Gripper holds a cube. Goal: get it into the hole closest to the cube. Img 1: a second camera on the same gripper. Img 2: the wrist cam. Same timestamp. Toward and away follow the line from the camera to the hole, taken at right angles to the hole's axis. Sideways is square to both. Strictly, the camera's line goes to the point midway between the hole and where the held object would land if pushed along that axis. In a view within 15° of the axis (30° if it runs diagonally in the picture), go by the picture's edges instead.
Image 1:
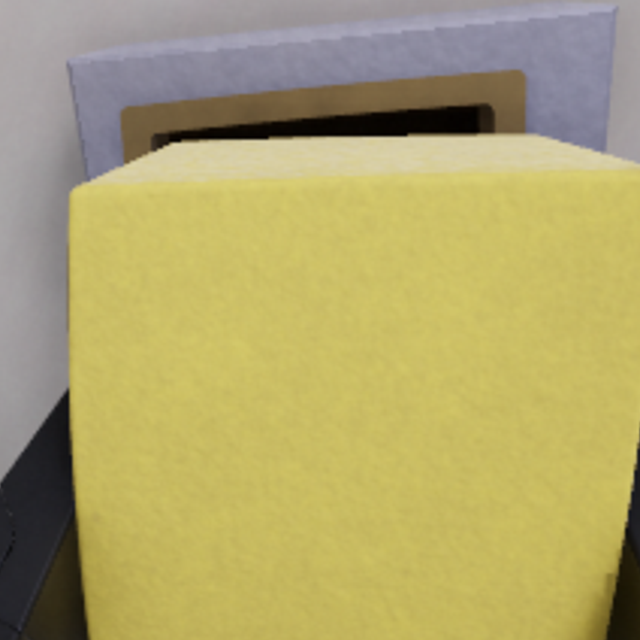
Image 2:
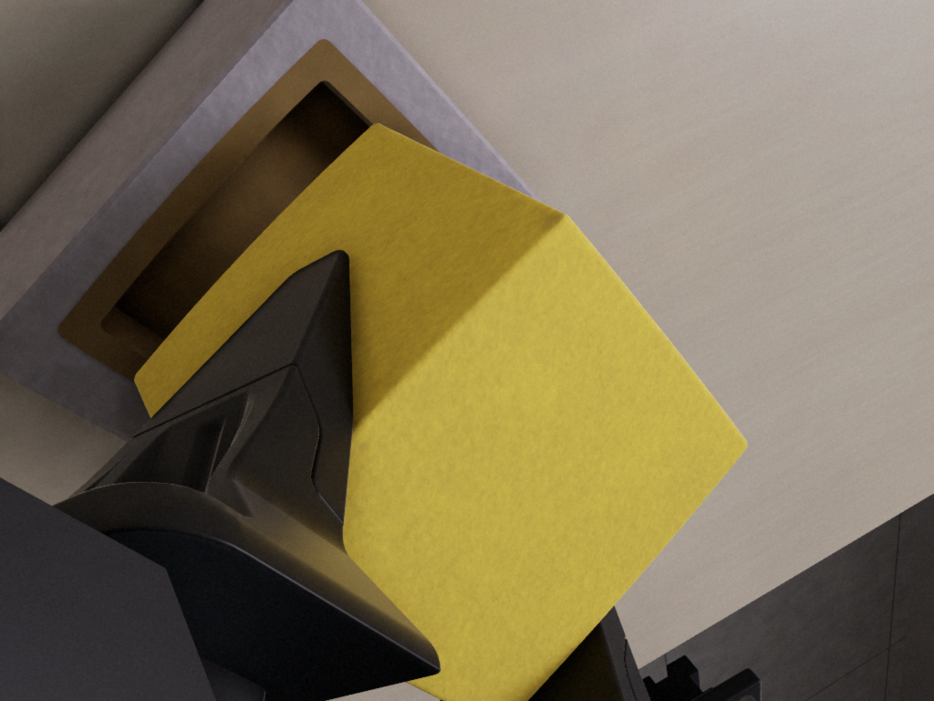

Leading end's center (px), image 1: [345, 317]
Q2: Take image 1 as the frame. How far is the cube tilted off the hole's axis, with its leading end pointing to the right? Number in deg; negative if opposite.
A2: 1
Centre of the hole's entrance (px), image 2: [327, 295]
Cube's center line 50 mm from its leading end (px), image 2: [497, 477]
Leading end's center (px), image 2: [365, 346]
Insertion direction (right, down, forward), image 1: [0.11, -0.41, 0.91]
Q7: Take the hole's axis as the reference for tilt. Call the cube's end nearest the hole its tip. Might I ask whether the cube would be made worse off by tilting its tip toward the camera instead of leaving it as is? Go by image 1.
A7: No
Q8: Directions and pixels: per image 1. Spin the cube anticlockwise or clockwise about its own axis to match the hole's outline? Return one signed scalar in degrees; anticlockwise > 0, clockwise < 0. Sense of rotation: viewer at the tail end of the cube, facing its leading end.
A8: 3
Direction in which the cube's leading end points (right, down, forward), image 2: [-0.48, -0.38, 0.79]
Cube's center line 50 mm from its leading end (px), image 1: [345, 434]
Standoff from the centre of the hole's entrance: 16.7 mm
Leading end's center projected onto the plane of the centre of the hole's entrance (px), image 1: [344, 285]
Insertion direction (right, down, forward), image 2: [-0.42, -0.45, 0.78]
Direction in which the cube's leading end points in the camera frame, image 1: [0.13, -0.33, 0.94]
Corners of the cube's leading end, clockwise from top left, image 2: [371, 112], [555, 323], [359, 537], [122, 376]
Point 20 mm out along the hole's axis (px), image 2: [360, 340]
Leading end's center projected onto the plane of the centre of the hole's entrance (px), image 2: [337, 309]
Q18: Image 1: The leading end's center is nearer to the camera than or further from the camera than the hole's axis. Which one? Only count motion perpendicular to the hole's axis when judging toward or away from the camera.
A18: Further
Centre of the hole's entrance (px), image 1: [324, 282]
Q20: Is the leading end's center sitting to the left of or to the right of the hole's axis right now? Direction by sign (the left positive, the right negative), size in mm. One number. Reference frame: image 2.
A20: 0.0
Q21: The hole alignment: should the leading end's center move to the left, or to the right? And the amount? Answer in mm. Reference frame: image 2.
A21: 0.0 mm
